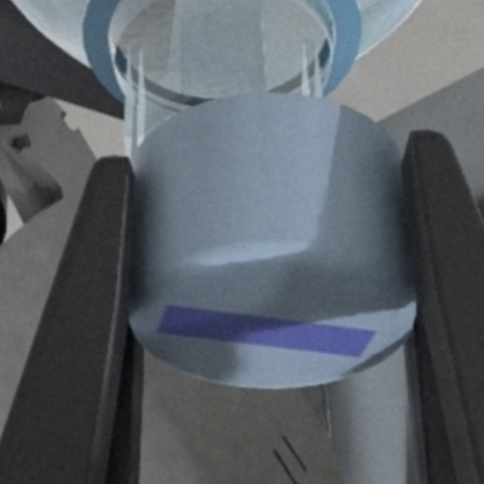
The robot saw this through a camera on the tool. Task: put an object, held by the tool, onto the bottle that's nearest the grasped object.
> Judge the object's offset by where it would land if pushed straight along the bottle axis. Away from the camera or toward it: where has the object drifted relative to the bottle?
Away from it
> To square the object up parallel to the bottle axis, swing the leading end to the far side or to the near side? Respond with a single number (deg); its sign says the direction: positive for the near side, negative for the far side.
-5
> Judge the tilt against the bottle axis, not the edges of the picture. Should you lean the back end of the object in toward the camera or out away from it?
toward
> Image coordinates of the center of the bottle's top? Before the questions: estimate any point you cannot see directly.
x=225, y=160
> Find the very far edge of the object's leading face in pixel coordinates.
x=268, y=249
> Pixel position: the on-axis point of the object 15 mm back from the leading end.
x=270, y=306
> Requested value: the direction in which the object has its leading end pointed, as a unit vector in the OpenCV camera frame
[0.03, -0.73, 0.68]
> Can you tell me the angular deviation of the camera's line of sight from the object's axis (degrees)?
55 deg
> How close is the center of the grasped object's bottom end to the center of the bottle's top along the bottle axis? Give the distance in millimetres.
2 mm
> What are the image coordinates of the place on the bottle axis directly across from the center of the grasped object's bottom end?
x=226, y=175
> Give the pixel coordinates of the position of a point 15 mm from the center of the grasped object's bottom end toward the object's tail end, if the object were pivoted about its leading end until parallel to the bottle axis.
x=274, y=299
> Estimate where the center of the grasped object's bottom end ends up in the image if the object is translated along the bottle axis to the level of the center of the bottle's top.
x=265, y=163
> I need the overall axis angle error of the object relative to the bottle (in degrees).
5 deg
